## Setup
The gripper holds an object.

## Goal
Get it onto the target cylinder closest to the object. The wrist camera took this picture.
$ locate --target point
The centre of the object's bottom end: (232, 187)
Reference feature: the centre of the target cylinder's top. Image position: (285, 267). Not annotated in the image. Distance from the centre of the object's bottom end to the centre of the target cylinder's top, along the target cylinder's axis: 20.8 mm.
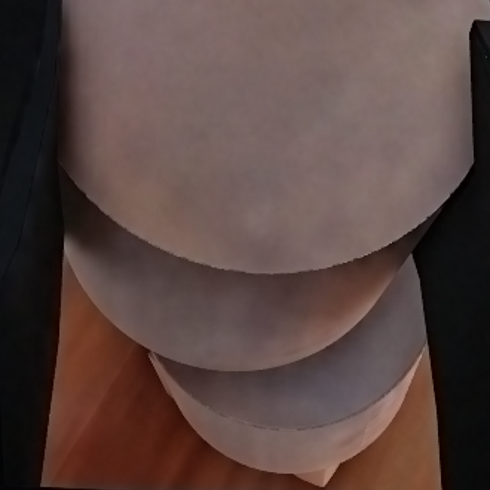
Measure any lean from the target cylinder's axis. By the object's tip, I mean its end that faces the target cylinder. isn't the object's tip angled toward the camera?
no

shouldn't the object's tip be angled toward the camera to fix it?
yes

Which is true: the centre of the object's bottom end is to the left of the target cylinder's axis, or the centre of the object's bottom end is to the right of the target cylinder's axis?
Left

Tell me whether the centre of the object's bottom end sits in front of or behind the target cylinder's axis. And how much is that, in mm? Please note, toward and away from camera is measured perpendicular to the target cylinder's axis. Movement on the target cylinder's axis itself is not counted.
1 mm behind

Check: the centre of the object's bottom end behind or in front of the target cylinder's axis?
Behind

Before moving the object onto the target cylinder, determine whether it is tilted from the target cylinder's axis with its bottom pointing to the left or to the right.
Left

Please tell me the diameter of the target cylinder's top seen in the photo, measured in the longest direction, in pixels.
313

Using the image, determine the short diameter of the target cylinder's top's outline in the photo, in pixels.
306

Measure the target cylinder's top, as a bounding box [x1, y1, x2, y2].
[132, 123, 440, 431]

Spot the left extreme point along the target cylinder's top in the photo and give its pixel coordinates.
(130, 280)

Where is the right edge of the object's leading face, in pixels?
(406, 178)

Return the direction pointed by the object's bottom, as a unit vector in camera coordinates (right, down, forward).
[-0.05, 0.48, 0.87]

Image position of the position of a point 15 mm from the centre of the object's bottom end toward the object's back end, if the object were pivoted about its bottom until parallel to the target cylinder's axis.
(223, 118)

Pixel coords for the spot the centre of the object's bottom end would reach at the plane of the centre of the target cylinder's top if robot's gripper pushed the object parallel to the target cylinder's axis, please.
(242, 258)
